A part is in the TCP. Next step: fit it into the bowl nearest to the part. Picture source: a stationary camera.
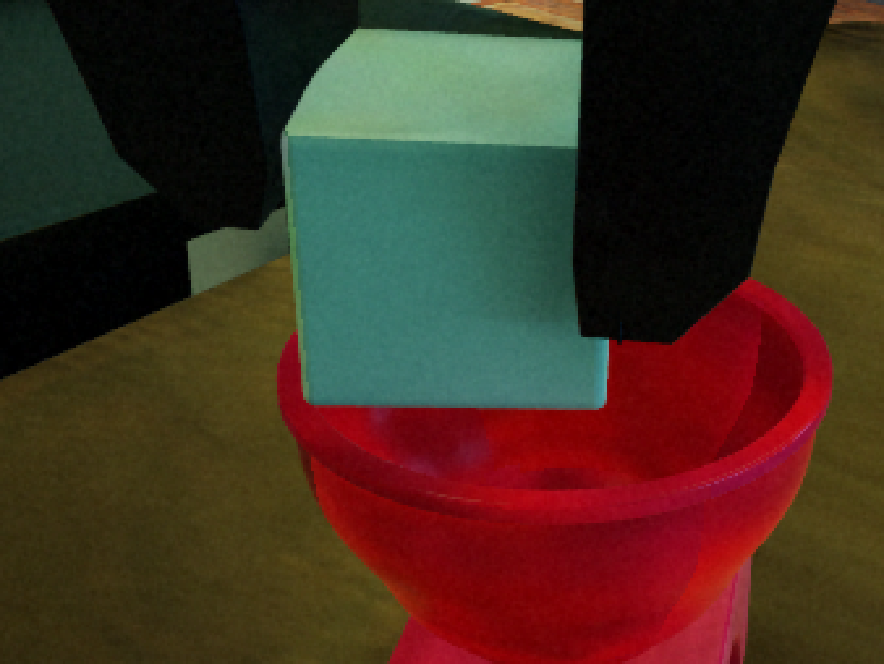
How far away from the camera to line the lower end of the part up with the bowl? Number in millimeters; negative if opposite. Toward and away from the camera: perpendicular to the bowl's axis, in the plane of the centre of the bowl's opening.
+1.8

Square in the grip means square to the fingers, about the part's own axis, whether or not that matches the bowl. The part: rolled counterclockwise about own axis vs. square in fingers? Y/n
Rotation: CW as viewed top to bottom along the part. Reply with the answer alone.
yes

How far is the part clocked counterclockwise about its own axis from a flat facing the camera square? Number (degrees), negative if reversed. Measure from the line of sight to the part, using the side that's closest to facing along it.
-6

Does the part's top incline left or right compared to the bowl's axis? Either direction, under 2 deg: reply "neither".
neither
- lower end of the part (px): (471, 339)
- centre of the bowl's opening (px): (564, 352)
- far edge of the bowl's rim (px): (557, 249)
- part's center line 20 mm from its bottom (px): (465, 119)
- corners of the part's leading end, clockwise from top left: (353, 270), (612, 278), (605, 416), (301, 412)
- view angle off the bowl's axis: 61 deg
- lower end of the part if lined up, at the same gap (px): (564, 327)
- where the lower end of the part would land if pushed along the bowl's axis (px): (472, 365)
